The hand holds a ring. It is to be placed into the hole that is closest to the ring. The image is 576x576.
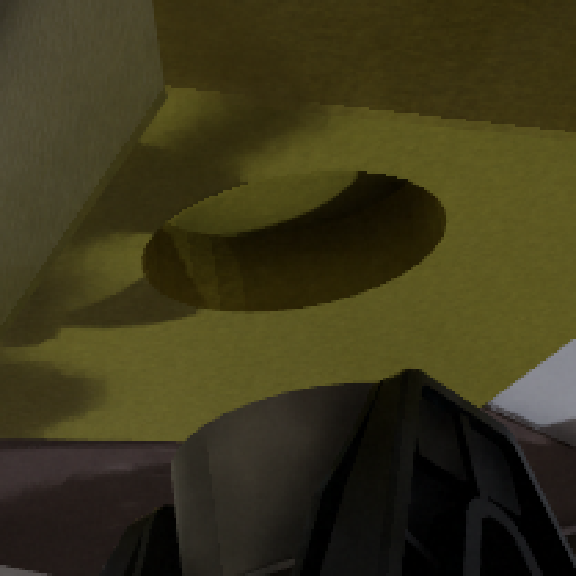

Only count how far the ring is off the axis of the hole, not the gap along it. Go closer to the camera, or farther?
Closer.
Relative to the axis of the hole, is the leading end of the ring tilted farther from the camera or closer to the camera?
farther
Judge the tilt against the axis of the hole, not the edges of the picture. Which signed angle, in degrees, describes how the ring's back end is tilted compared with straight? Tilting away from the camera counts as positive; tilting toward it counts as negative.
-5°
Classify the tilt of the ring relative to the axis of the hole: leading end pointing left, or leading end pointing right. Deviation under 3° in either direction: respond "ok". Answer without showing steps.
ok
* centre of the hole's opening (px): (294, 247)
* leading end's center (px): (325, 453)
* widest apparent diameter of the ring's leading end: 311 px
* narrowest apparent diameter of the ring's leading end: 126 px
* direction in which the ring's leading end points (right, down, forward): [-0.12, -0.86, 0.49]
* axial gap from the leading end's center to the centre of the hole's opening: 17.7 mm
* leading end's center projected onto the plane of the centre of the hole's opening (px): (292, 261)
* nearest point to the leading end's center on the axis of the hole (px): (327, 442)
